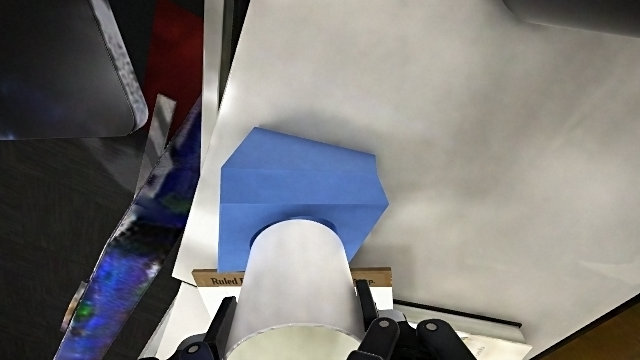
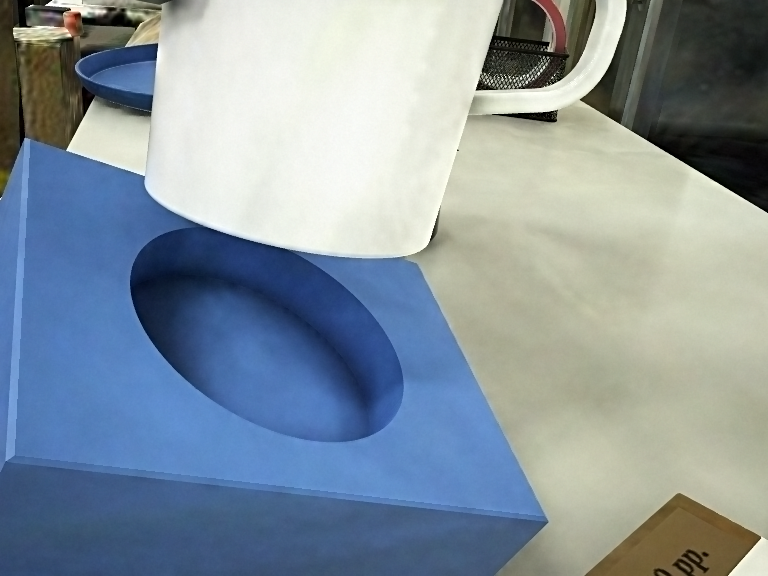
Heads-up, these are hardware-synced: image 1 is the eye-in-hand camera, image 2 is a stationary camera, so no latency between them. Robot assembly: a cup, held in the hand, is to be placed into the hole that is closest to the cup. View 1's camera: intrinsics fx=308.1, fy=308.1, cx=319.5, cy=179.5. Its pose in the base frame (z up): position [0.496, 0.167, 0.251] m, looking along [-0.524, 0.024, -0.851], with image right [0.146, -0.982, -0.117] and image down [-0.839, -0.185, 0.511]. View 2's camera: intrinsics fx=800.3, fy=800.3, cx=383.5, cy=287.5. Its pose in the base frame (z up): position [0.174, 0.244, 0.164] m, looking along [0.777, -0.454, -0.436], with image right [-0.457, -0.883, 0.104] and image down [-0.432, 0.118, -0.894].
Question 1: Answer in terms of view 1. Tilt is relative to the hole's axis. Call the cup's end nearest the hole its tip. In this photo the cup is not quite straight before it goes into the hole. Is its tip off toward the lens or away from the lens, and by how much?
Away from the lens, 22°
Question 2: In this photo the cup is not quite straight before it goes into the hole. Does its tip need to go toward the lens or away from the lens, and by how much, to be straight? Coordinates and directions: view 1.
Toward the lens, 22°
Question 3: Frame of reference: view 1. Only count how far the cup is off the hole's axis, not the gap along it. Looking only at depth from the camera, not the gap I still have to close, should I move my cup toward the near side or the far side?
Toward the far side.
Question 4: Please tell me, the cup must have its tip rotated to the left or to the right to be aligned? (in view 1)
To the left.
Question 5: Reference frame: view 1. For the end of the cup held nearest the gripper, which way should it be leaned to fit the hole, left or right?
right
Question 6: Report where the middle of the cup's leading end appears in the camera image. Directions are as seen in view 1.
(297, 256)
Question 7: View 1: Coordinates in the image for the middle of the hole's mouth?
(294, 241)
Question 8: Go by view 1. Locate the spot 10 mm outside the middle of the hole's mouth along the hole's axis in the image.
(296, 253)
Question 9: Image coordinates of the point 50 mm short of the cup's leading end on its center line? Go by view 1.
(298, 319)
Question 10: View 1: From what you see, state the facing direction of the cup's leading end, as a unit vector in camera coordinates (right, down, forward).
[-0.07, -0.48, 0.88]
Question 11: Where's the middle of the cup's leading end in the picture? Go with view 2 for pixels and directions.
(290, 211)
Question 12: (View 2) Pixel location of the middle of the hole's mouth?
(276, 324)
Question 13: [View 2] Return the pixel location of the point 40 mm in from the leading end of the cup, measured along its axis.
(325, 34)
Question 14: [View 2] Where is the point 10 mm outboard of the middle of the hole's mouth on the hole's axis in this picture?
(296, 293)
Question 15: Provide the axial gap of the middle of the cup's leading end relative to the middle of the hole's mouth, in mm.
21.1 mm
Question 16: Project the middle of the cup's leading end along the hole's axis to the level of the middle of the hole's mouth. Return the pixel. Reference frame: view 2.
(250, 277)
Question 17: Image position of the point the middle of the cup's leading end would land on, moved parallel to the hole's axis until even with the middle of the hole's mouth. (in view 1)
(293, 230)
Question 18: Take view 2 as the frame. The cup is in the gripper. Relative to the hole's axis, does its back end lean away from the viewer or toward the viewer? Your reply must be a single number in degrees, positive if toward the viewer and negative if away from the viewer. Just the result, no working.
-11
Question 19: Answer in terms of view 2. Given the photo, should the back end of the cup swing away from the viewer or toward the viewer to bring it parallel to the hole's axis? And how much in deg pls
toward, 11°
